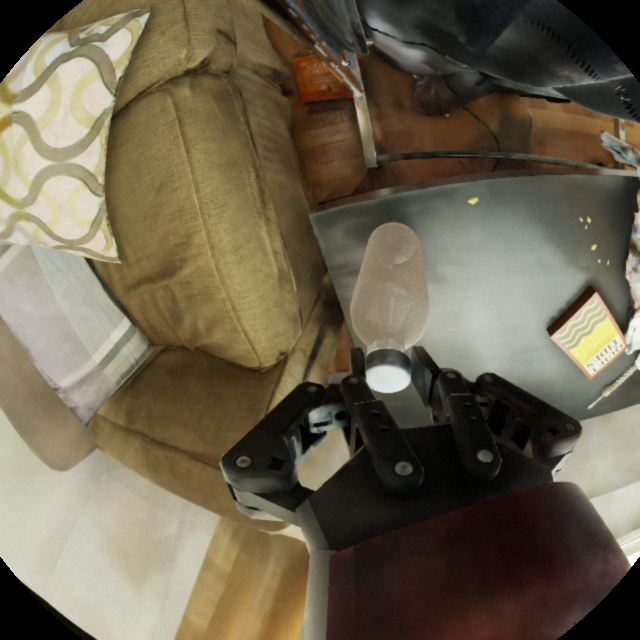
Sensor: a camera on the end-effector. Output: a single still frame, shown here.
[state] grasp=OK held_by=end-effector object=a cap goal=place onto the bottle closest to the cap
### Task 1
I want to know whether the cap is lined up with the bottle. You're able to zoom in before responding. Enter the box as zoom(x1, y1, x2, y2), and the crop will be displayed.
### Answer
zoom(350, 310, 450, 410)
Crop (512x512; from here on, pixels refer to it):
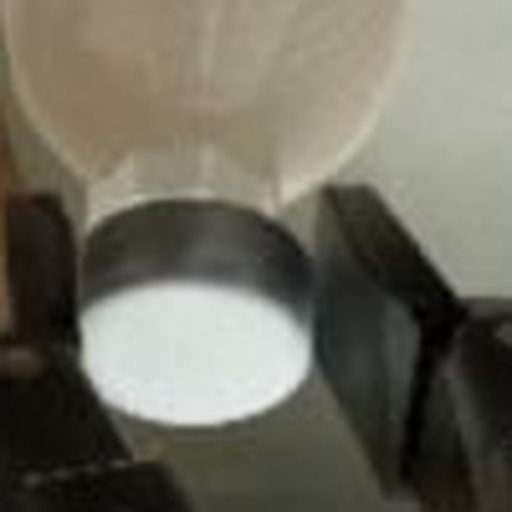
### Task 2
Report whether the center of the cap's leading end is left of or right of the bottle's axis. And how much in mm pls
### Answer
1.9 mm right
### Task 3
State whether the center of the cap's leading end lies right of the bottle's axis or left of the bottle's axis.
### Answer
right
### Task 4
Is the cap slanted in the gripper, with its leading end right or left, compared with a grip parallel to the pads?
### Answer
right
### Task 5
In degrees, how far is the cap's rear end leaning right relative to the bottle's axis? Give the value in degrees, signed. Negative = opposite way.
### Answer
0
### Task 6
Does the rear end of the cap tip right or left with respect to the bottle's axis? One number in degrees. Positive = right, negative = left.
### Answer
0
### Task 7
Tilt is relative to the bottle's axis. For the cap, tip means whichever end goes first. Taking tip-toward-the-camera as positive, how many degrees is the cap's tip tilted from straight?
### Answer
5 degrees
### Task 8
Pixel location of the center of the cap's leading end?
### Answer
(192, 275)
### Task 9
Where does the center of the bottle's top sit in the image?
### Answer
(178, 262)
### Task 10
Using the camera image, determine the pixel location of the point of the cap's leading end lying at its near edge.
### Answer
(200, 194)
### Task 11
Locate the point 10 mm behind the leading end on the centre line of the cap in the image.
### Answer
(186, 340)
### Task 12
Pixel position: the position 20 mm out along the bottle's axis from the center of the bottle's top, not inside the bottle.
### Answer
(165, 385)
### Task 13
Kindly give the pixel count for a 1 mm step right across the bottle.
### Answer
7.9
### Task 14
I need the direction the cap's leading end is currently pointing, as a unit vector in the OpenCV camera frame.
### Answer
[0.24, -0.67, 0.71]
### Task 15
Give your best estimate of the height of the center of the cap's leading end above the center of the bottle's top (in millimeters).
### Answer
2.2
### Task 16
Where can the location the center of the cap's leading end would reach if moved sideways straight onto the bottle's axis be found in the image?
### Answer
(177, 274)
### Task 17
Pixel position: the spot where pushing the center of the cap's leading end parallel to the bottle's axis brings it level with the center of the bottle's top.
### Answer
(194, 262)
